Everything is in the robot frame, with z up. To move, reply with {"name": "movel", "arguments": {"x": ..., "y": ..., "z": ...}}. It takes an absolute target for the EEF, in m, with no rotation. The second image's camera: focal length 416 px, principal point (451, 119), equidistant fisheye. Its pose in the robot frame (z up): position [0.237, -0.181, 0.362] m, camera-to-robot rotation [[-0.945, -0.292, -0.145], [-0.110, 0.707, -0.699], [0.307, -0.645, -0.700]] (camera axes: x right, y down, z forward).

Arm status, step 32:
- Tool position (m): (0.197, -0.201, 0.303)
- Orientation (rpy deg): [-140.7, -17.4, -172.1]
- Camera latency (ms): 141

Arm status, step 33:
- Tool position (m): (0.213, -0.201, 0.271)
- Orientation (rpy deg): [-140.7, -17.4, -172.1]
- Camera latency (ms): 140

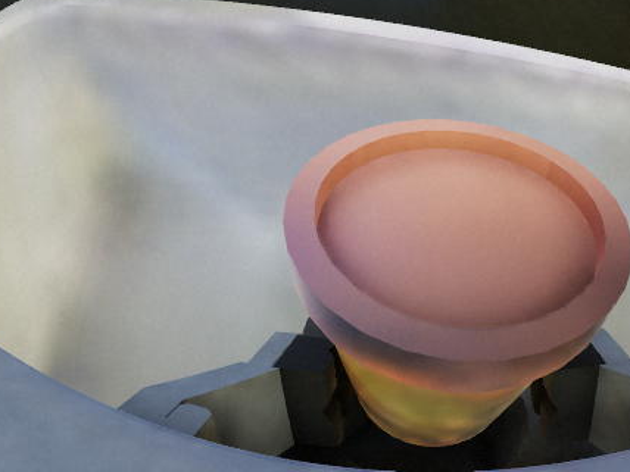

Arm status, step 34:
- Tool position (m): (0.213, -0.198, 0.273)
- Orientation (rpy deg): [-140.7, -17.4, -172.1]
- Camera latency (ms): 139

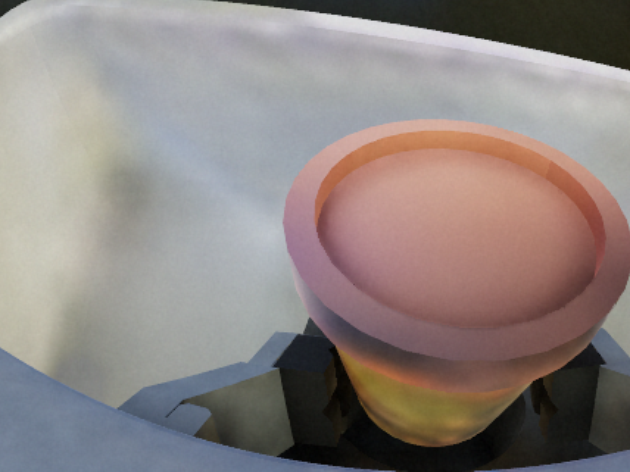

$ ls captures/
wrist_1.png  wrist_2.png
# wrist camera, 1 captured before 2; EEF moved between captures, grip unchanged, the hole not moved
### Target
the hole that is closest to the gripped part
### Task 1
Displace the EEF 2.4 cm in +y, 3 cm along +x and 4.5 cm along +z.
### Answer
{"name": "movel", "arguments": {"x": 0.243, "y": -0.174, "z": 0.318}}

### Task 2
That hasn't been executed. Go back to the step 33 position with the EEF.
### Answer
{"name": "movel", "arguments": {"x": 0.213, "y": -0.201, "z": 0.271}}
